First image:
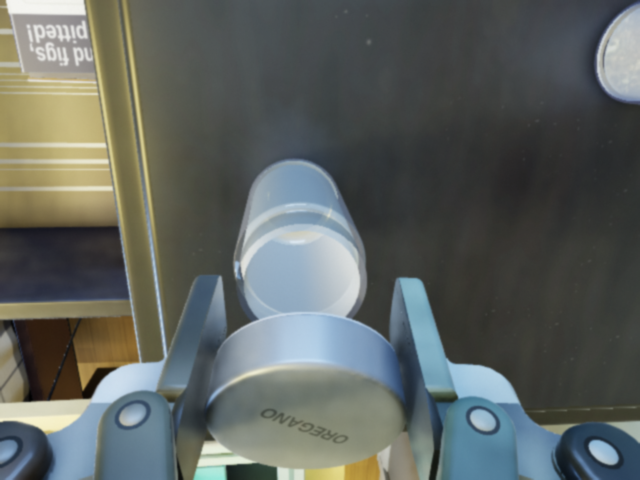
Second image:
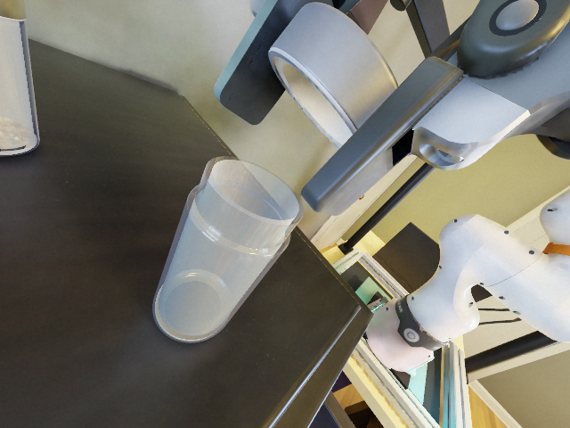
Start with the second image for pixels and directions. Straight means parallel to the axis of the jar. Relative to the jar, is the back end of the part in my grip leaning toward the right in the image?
Yes
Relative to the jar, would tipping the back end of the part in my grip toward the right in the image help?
No
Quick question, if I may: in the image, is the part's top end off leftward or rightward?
It is off 14° rightward.
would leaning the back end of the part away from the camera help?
no
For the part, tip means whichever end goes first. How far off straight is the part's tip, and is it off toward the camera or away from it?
13°, toward the camera
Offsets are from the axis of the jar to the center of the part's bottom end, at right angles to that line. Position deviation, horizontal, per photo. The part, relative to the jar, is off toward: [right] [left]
Right
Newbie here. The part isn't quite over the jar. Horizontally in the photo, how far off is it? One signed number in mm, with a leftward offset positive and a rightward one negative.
-4.7 mm
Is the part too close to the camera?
No.
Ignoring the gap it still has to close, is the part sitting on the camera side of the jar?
No
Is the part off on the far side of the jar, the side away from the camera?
Yes
